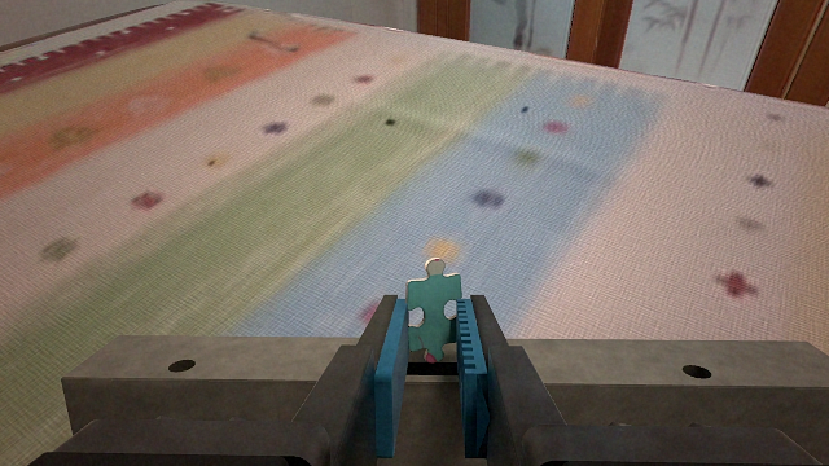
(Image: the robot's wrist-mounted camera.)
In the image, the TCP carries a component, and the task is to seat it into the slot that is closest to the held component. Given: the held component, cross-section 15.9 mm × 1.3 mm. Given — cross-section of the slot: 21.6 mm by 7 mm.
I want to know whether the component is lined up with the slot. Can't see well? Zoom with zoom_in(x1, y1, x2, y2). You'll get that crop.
zoom_in(350, 220, 540, 410)
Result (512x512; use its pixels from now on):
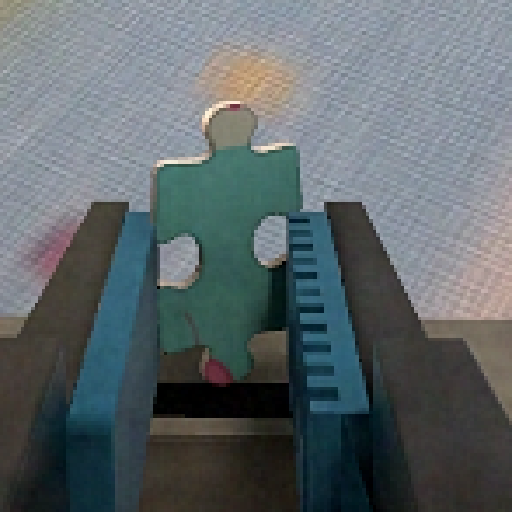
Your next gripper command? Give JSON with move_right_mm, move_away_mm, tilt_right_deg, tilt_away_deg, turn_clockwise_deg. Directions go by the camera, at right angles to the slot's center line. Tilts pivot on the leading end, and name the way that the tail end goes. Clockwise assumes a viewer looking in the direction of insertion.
{"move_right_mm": -0.4, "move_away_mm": 0.1, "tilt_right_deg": 0, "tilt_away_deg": 0, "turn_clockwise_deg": 25}
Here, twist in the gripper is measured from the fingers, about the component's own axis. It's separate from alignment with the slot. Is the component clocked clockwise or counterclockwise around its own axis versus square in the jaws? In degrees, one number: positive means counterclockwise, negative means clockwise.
25
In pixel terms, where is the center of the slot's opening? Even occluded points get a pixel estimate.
(223, 399)
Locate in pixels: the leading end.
(226, 381)
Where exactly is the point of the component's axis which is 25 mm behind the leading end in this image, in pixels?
(226, 146)
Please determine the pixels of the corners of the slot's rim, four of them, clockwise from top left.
(119, 381), (328, 383), (332, 419), (113, 416)
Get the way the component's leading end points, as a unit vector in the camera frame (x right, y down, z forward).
[0.01, 0.97, 0.25]
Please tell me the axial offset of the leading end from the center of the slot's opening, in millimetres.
2.1 mm
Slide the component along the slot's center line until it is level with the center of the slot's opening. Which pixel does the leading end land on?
(226, 400)
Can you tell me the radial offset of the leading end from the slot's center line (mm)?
0.4 mm
